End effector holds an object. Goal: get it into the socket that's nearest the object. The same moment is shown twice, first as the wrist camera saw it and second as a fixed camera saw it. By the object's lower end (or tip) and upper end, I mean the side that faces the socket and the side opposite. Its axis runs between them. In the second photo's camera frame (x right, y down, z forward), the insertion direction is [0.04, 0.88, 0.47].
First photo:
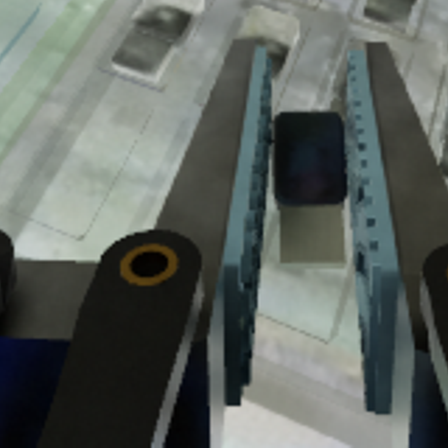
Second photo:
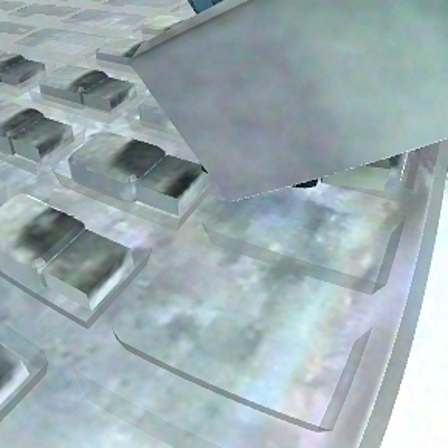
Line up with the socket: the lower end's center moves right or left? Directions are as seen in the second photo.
right

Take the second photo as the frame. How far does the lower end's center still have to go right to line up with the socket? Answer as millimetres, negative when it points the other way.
3.8

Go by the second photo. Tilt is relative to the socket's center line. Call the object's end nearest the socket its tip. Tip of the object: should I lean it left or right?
Right.

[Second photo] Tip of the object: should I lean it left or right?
Right.

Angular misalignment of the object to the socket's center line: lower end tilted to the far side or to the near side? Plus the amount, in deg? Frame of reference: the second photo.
4° to the far side

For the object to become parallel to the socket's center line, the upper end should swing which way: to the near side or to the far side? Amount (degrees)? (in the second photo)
4° to the far side

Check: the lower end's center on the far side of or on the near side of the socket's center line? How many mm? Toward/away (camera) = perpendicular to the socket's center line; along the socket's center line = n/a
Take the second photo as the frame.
1.9 mm to the near side

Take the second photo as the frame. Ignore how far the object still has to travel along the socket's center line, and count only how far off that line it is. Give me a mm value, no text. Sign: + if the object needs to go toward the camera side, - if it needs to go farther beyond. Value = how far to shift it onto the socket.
-1.9

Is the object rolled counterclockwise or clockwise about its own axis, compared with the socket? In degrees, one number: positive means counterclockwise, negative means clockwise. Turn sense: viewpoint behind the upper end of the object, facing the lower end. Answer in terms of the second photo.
20

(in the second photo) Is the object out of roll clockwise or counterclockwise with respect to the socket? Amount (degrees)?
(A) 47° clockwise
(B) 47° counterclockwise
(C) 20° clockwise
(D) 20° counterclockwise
D
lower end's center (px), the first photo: [309, 192]
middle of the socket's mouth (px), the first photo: [313, 241]
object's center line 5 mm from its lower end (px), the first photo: [309, 183]
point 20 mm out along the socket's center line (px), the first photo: [321, 198]
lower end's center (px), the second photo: [290, 161]
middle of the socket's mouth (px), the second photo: [306, 220]
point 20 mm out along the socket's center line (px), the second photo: [317, 126]
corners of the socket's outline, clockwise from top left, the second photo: [244, 169], [406, 212], [385, 284], [198, 225]
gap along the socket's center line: 14.1 mm
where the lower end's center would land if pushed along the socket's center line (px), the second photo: [285, 225]
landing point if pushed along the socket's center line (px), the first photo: [304, 222]

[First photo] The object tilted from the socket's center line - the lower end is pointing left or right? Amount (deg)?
3° right

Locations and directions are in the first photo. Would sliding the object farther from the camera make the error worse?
Yes

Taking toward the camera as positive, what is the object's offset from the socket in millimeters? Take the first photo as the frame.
-3.4 mm
